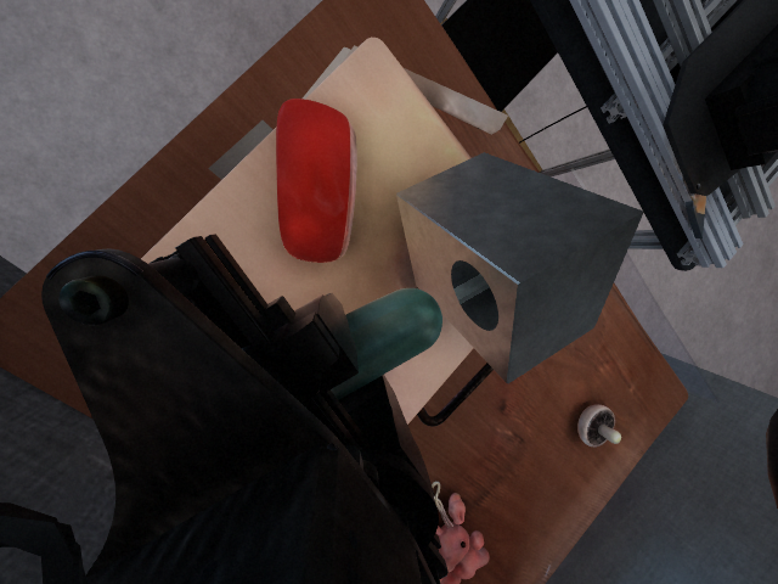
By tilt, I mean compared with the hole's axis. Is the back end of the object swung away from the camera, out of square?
Yes
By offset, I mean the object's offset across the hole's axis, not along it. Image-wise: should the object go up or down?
Down
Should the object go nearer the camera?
Yes
